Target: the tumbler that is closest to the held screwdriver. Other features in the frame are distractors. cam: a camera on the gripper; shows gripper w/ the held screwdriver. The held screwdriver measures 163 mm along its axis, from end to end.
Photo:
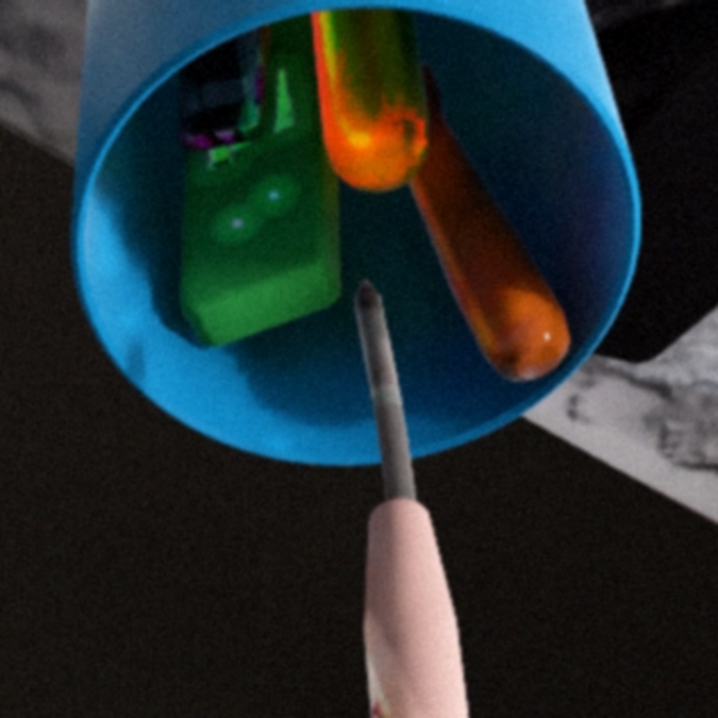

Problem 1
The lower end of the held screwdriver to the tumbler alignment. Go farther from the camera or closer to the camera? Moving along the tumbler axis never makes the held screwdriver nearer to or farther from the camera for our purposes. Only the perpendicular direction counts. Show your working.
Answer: Leading end at (364, 283), tumbler at (356, 253)
Gap along the axis ≈ 2.0 mm
Pushed straight in, it lands at (364, 275)
Its miss has a component of 22.1 px farther from the camera
Scale that way ≈ 5.54 px/mm
Offset = 22.1 / 5.54 = 4.0 mm
Answer: Closer
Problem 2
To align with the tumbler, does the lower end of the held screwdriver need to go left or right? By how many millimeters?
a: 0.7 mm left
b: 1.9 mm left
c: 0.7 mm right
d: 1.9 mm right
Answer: a
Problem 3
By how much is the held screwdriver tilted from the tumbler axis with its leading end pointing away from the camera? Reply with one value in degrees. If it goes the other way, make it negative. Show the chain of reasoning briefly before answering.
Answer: If it were straight, the held screwdriver would be seen about 37° from end-on
It's seen about 36° from end-on
Its tail end leans 37 - 36 = 1° closer to the camera, so its leading end points farther from the camera
Answer: 1
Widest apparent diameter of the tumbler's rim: 545 px
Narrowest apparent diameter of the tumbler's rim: 444 px
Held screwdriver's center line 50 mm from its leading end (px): (387, 507)
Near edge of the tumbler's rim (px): (331, 10)
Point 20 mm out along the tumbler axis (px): (365, 338)
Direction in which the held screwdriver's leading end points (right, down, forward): [-0.05, -0.71, 0.71]
